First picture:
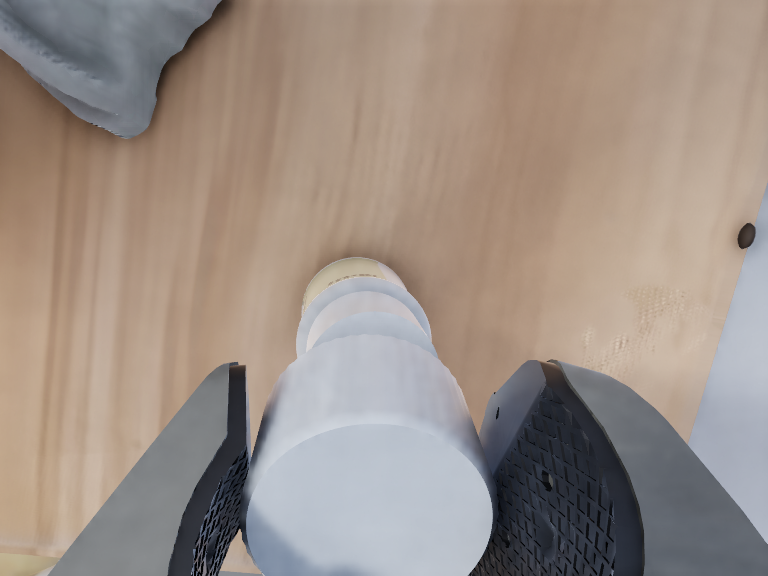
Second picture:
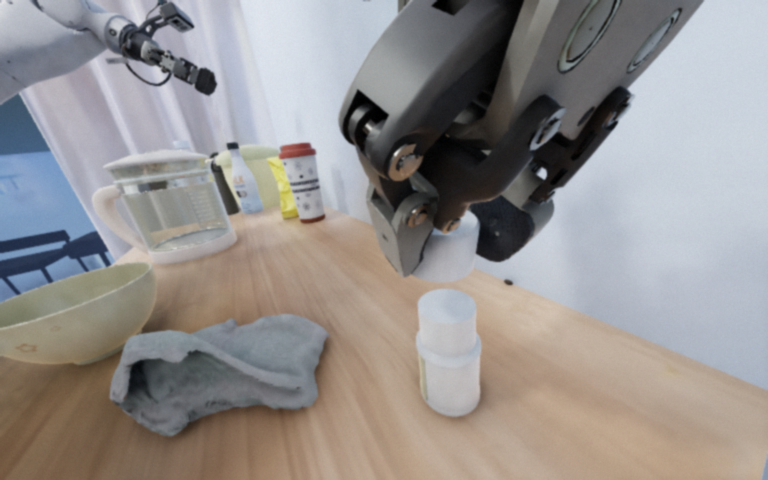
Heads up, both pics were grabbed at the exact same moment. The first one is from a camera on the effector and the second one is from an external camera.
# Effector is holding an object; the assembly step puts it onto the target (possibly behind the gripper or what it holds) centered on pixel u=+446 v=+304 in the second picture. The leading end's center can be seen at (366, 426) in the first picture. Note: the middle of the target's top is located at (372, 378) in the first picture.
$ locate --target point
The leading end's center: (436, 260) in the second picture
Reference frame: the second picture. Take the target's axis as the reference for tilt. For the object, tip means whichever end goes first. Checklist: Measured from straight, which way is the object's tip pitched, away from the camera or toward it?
The tip is pitched 8° away from the camera.

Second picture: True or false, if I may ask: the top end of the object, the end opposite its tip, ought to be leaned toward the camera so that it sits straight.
False

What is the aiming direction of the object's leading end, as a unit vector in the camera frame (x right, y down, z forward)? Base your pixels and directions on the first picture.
[-0.06, -0.35, 0.94]

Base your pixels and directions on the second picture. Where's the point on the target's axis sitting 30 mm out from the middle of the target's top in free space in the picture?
(444, 256)

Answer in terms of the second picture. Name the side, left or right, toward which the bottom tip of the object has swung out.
left

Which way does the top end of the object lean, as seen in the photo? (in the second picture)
Right

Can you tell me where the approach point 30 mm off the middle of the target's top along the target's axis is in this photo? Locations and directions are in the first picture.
(387, 438)

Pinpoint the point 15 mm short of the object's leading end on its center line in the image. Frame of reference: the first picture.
(368, 483)

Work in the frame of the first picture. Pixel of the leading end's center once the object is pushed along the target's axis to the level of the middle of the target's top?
(356, 370)

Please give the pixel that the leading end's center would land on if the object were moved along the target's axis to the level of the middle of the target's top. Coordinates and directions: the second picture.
(439, 306)

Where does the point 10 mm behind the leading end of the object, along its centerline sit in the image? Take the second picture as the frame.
(437, 243)

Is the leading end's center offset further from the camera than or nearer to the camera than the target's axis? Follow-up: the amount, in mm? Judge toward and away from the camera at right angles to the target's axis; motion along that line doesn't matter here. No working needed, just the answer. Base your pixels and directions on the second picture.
1.8 mm nearer

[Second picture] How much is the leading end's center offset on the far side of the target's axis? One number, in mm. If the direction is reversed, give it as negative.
-1.8

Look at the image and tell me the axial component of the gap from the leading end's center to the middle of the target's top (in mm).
29.0

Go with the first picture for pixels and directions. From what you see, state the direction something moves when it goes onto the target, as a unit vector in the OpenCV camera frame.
[-0.11, -0.20, 0.97]

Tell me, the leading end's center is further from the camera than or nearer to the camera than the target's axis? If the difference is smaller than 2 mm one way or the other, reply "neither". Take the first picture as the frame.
nearer
